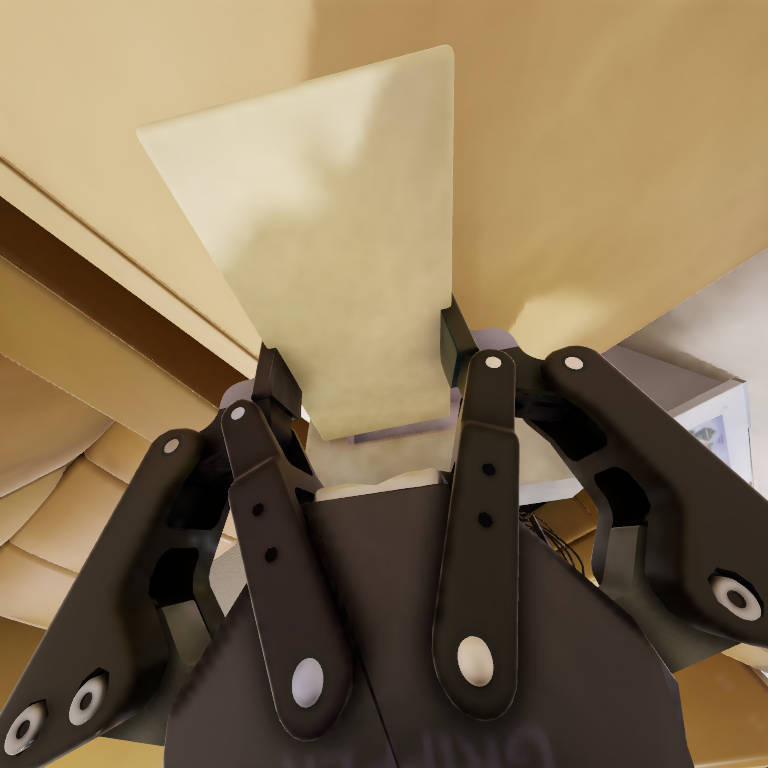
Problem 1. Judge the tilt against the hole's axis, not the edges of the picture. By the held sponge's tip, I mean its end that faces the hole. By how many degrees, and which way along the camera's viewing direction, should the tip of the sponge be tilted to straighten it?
3° away from the camera

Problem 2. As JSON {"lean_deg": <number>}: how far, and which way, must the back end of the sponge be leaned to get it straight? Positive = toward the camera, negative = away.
{"lean_deg": 3}

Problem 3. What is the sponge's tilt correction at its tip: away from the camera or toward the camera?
The tip needs 3° away from the camera.

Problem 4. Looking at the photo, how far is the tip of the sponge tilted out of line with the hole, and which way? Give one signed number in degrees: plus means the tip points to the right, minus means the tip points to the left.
2°

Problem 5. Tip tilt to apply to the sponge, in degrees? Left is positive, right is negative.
+2°

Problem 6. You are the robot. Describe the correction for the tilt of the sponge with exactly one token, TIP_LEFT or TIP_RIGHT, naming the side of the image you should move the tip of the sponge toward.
TIP_LEFT

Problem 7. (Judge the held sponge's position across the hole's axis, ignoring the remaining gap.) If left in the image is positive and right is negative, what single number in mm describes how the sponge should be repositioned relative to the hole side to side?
-15 mm
